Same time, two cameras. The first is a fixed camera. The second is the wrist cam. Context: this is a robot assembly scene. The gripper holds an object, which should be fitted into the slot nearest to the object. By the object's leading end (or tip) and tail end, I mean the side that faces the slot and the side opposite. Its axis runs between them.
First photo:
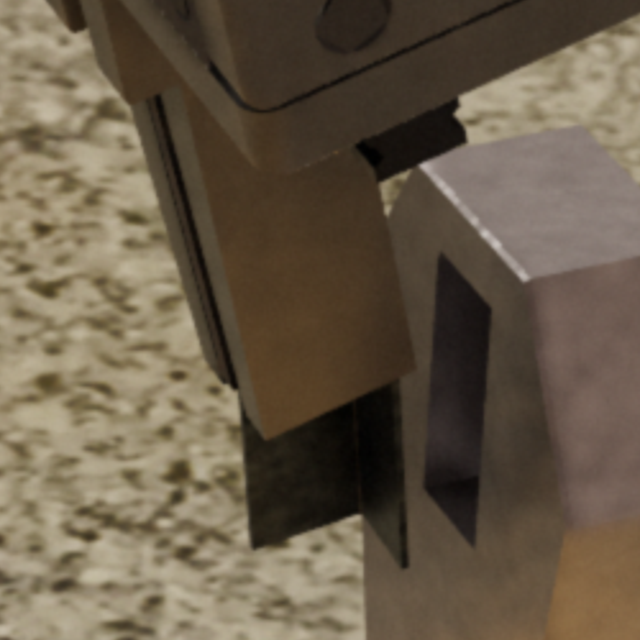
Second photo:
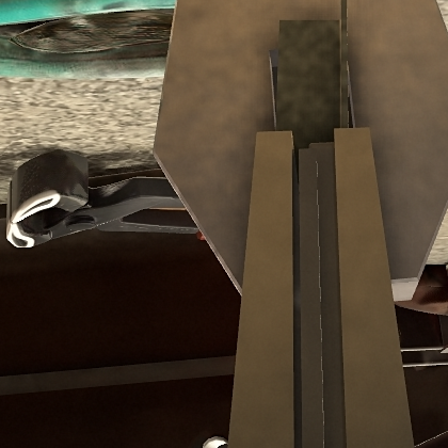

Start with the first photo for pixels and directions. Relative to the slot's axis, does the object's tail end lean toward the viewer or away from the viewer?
Away
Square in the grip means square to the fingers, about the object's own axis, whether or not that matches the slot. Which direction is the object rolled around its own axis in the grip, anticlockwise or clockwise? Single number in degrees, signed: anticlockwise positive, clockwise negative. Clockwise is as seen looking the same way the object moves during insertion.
-2
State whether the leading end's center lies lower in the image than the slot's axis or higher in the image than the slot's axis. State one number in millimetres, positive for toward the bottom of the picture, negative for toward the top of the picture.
1.9
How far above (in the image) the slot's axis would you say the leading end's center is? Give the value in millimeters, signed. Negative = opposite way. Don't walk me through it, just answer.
-1.9
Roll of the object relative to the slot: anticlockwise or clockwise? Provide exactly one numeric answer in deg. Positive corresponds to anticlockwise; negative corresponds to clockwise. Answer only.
-6
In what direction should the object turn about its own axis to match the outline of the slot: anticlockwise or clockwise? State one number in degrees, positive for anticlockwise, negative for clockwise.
6
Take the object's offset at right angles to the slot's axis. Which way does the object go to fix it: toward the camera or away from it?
Toward the camera, 1.3 mm.
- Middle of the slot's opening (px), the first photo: (456, 400)
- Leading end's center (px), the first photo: (382, 437)
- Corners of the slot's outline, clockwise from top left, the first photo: (438, 247), (491, 308), (474, 550), (423, 487)
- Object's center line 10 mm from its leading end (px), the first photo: (282, 471)
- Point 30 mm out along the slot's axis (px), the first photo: (154, 466)
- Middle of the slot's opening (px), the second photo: (316, 137)
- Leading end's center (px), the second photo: (312, 104)
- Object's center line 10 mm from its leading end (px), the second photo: (309, 68)
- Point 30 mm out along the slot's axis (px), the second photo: (310, 61)
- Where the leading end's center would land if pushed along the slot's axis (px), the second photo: (313, 121)
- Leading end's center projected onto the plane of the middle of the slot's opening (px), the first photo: (455, 421)
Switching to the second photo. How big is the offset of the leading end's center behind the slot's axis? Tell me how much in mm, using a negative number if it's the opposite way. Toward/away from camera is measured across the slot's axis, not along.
2.2
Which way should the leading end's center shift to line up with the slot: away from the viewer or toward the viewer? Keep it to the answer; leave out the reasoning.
Toward
